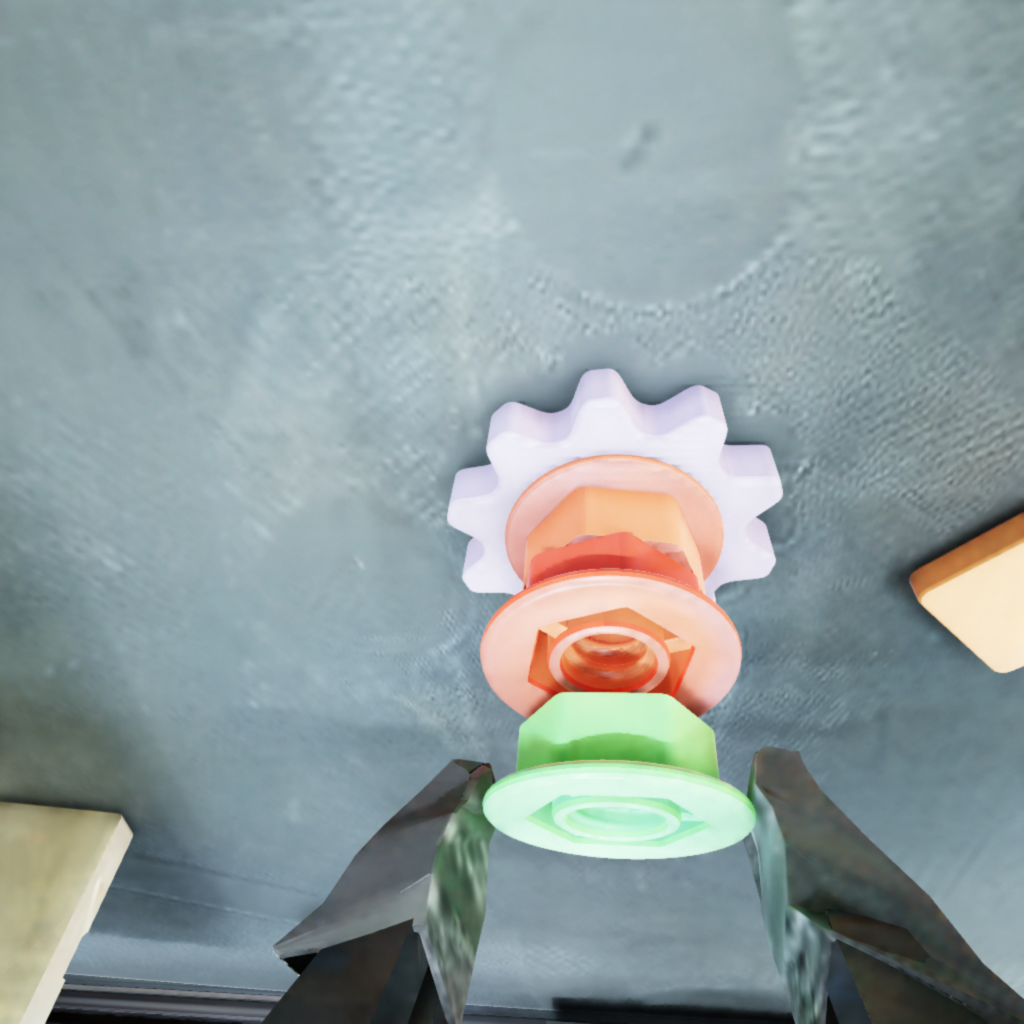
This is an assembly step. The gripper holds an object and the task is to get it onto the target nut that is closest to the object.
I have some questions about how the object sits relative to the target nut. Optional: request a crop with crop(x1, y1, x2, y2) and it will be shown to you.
crop(270, 310, 820, 860)
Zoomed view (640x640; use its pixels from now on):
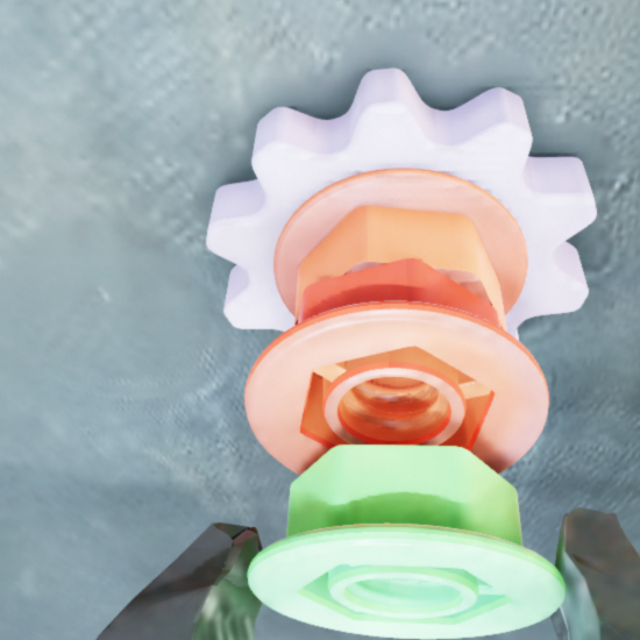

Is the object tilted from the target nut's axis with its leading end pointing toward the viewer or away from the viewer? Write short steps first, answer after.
If it were straight, the object would be seen about 57° from end-on
It's seen about 67° from end-on
Its rear end leans 67 - 57 = 10° away from the viewer, so its leading end points toward the viewer
Final answer: Toward

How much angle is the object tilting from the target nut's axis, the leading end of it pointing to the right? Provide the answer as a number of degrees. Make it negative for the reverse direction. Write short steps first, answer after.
Leading end at (401, 488)
10 mm back along its center line: (402, 574)
If it were straight, that would be at (404, 567)
The difference has a component of 2.1 px to the left
At about 9.08 px/mm, that's 2.1 / 9.08 = 0.2 mm
Its rear end leans asin(0.2 / 10) = 1° that way, so its leading end points to the right
Final answer: 1

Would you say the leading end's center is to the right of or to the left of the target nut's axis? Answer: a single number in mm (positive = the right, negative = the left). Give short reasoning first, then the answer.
Leading end at (401, 488), target nut at (394, 417)
Gap along the axis ≈ 3.3 mm
Pushed straight on, it lands at (400, 464)
Its miss has a component of 4.7 px to the right
Scale that way ≈ 8.49 px/mm
Offset = 4.7 / 8.49 = 0.6 mm
Final answer: 0.6

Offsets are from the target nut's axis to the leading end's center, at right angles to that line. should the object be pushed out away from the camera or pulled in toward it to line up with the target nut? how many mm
pulled in toward the camera, 9.2 mm

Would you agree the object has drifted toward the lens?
No

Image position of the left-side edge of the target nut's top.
(244, 418)

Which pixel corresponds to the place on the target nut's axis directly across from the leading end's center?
(394, 441)
